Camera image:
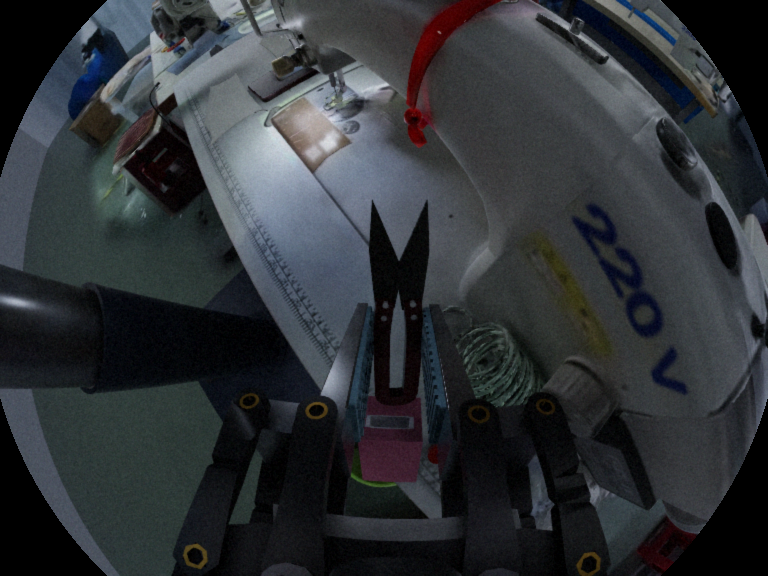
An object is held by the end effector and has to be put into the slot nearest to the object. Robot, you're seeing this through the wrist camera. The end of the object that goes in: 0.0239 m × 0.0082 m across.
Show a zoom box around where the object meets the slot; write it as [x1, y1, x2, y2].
[290, 250, 540, 500]
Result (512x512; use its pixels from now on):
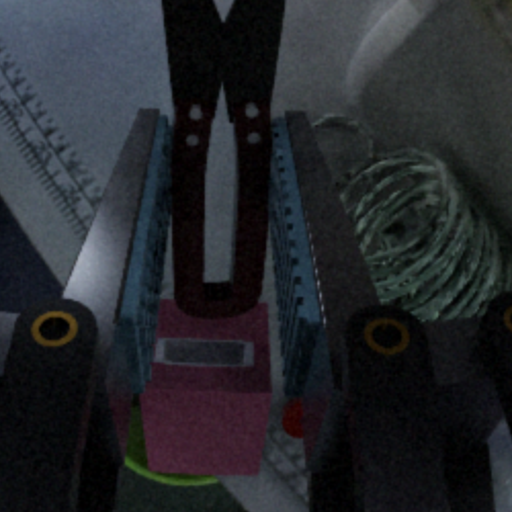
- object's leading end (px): (216, 309)
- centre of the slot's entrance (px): (204, 352)
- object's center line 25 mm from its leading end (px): (218, 246)
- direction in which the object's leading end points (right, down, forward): [0.00, 0.91, 0.42]
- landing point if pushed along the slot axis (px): (214, 352)
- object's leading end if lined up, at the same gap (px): (204, 309)
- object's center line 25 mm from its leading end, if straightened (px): (218, 242)
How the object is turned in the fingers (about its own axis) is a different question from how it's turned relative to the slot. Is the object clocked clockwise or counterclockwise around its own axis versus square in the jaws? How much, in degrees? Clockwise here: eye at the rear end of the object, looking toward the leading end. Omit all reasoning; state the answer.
counterclockwise, 6 degrees
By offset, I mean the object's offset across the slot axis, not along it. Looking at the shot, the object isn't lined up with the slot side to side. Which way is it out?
Right
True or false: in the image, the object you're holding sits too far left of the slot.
False
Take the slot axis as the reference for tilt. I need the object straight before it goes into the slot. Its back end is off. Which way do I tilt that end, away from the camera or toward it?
Away from the camera.
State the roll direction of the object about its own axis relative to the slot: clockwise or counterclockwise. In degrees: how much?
counterclockwise, 7 degrees
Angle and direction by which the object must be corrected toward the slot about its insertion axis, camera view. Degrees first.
7° clockwise
